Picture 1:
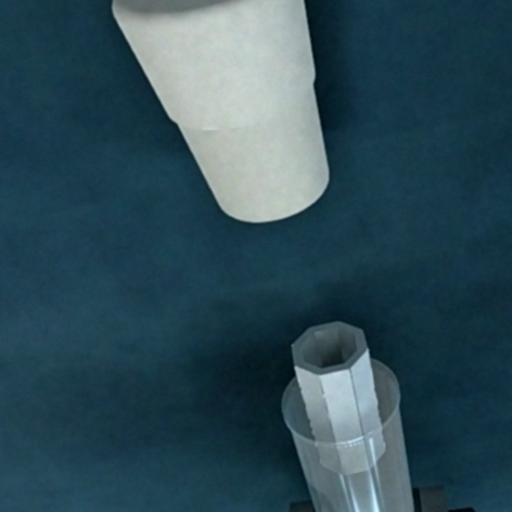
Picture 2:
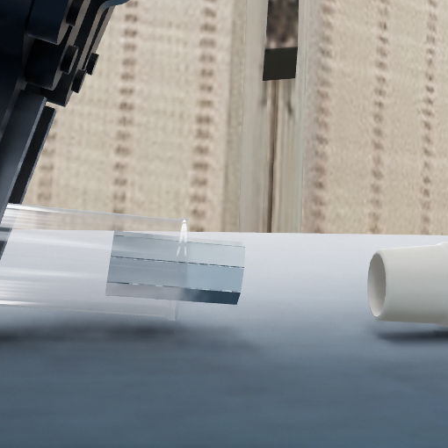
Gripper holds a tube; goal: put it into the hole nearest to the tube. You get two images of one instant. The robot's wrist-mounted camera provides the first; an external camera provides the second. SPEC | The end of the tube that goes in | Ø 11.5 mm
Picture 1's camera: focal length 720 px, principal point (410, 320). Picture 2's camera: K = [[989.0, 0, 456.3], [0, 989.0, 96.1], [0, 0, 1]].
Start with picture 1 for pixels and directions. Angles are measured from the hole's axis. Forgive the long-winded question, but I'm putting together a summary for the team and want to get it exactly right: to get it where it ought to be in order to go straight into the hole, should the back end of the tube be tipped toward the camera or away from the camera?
Away
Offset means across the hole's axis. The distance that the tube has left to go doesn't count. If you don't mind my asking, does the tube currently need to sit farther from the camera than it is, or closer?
farther
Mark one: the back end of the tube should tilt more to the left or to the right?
right
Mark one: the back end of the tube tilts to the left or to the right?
left
